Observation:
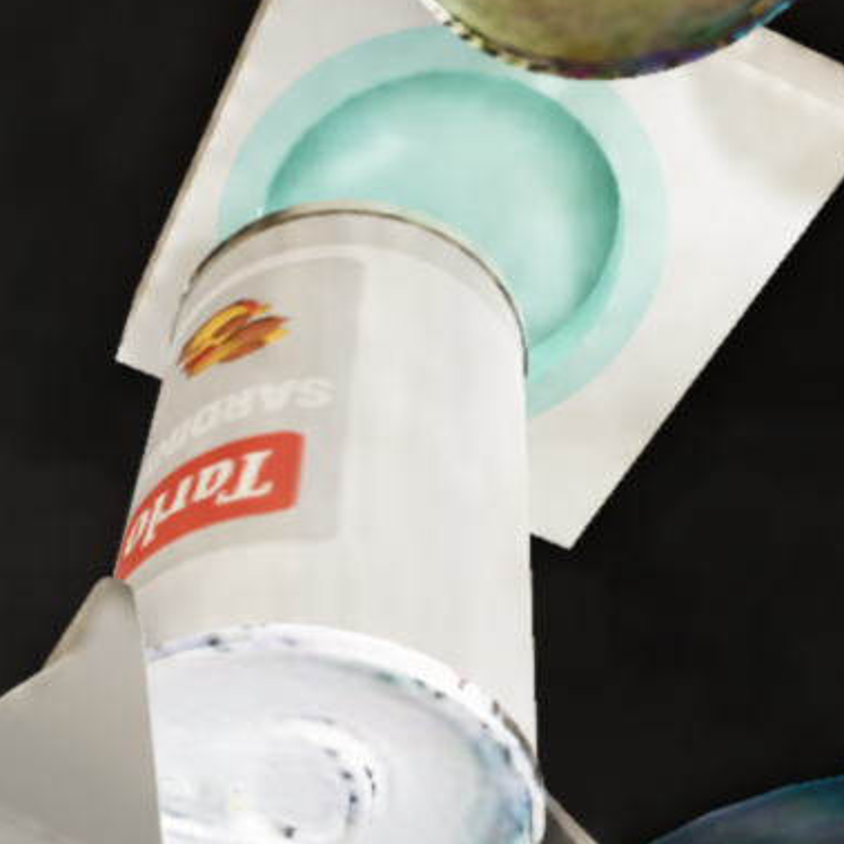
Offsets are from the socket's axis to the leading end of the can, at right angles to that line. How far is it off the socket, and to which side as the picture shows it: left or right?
13.4 mm to the left
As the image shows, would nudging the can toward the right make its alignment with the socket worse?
No
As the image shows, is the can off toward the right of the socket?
No
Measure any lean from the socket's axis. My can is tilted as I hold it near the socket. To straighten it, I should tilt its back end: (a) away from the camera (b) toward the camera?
b
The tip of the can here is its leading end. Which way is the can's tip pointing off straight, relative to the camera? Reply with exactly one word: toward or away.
toward
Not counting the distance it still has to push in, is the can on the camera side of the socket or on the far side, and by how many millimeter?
On the far side, 3.5 mm.
